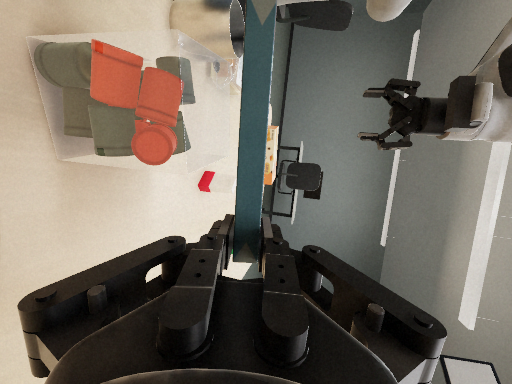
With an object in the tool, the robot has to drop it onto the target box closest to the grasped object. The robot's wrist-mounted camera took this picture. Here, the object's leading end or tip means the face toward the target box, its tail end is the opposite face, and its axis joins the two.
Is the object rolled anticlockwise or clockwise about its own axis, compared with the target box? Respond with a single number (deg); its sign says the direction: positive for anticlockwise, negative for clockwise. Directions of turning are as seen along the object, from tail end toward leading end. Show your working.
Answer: Across its leading end, its midline runs from (239, 232) to (251, 34)
Matched to the target box, that would run from (240, 228) to (250, 29)
So it's rolled about 7° clockwise
=> -7
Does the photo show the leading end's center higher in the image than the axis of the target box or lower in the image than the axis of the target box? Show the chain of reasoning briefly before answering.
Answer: Leading end at (245, 143), target box at (211, 111)
Gap along the axis ≈ 28.3 mm
Pushed straight on, it lands at (211, 141)
Its miss has a component of 29.9 px toward the bottom of the picture
Scale that way ≈ 1.32 px/mm
Offset = 29.9 / 1.32 = 22.7 mm
=> lower
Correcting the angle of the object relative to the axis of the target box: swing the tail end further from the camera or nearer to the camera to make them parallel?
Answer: nearer
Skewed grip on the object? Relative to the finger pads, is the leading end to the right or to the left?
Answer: left
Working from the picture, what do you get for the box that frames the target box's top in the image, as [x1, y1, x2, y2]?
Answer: [177, 27, 230, 176]
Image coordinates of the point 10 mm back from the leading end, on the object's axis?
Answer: (257, 144)
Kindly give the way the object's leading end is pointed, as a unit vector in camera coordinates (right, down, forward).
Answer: [-1.00, -0.08, 0.02]
